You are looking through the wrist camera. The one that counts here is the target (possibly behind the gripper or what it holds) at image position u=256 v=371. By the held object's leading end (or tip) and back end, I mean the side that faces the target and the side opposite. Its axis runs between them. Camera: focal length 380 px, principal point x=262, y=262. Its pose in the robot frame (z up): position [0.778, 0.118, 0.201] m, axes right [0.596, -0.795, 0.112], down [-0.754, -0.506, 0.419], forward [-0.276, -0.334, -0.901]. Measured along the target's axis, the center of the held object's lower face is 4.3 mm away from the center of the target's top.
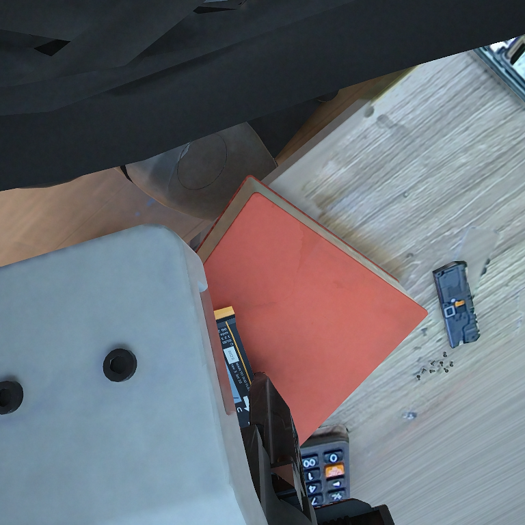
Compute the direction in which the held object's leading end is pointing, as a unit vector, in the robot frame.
[0.00, -0.01, -1.00]

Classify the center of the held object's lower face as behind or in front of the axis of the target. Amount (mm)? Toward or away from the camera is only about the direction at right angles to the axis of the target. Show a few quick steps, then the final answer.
Leading end at x=238, y=378, target at x=256, y=371
Gap along the axis ≈ 4.3 mm
Pushed straight on, it lands at x=237, y=372
Its miss has a component of 1.3 px toward the viewer
Scale that way ≈ 1.44 px/mm
Offset = 1.3 / 1.44 = 0.9 mm
Answer: In front, 0.9 mm

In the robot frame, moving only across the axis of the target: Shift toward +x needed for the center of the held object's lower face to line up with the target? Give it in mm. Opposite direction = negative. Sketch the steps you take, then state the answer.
Move to the right ≈ 10.2 mm, along [0.65, -0.76, 0.00]
Move away from the viewer ≈ 0.9 mm, along [-0.76, -0.65, 0.00]
x: 10.2 × 0.65 + 0.9 × -0.76 = 5.9 mm
Answer: 5.9

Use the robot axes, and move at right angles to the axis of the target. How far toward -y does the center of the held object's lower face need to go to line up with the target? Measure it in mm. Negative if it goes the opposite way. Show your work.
Move to the right ≈ 10.2 mm, along [0.65, -0.76, 0.00]
Move away from the viewer ≈ 0.9 mm, along [-0.76, -0.65, 0.00]
y: 10.2 × -0.76 + 0.9 × -0.65 = -8.3 mm
Answer: 8.3

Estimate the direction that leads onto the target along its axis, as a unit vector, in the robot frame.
[0.00, 0.00, -1.00]
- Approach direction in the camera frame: [-0.11, -0.42, 0.90]
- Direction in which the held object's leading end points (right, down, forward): [-0.10, -0.41, 0.90]
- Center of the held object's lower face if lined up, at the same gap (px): x=257, y=376
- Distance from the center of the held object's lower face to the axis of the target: 10.2 mm
